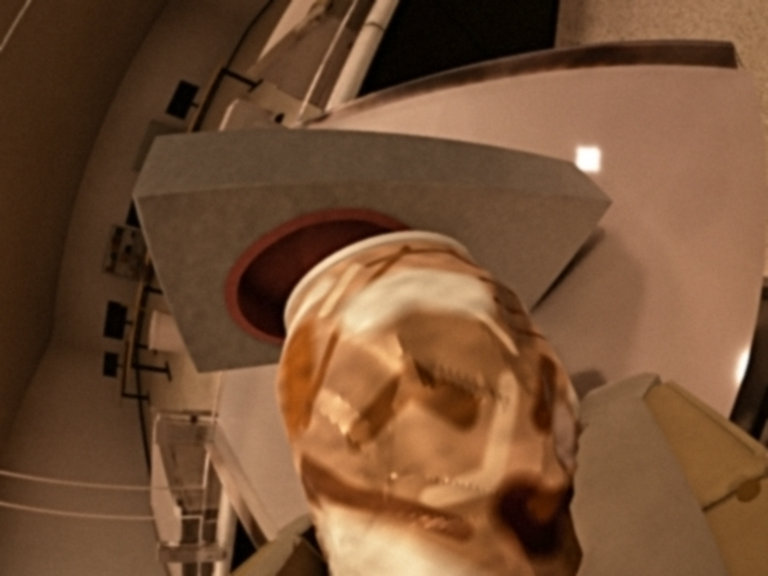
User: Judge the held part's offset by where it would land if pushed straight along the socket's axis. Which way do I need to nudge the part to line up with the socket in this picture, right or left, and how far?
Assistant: Left, 15 mm
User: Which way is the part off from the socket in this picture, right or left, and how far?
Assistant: Right, 15 mm
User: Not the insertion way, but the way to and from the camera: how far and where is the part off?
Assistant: 17 mm too close to the camera
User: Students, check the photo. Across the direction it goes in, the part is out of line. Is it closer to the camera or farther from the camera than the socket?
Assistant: Closer
